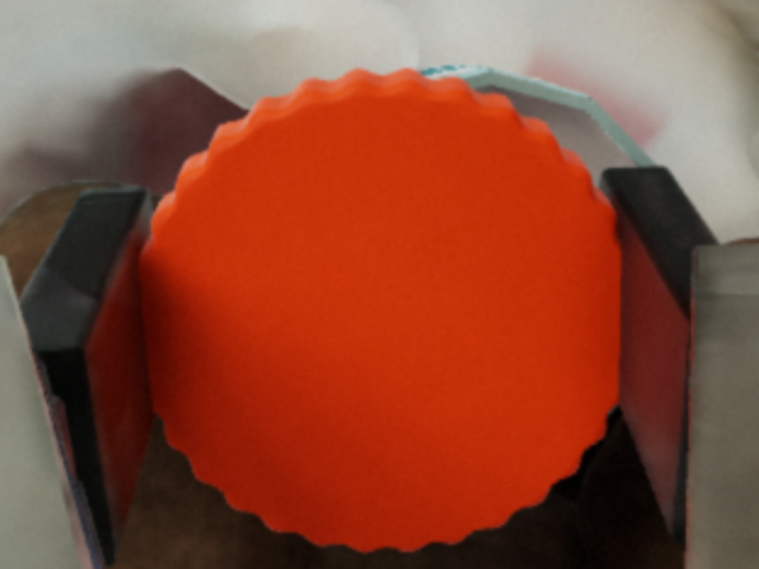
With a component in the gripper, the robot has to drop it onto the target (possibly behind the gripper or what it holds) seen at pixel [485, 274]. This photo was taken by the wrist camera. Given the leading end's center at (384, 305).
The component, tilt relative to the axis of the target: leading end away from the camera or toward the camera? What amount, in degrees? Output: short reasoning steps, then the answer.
Leading end at (384, 305)
10 mm back along its center line: (386, 342)
If it were straight, that would be at (385, 333)
The difference has a component of 9.5 px away from the camera
At about 9.67 px/mm, that's 9.5 / 9.67 = 1.0 mm
Its tail end leans asin(1.0 / 10) = 6° that way, so its leading end points toward the camera
Answer: Toward, 6°
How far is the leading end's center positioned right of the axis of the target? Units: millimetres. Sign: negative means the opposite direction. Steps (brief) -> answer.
Leading end at (384, 305), target at (485, 274)
Gap along the axis ≈ 8.7 mm
Pushed straight on, it lands at (382, 283)
Its miss has a component of 102.7 px left
Scale that way ≈ 8.83 px/mm
Offset = 102.7 / 8.83 = 11.6 mm
Answer: -11.6
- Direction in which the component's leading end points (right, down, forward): [-0.02, -0.30, 0.95]
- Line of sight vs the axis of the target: 16°
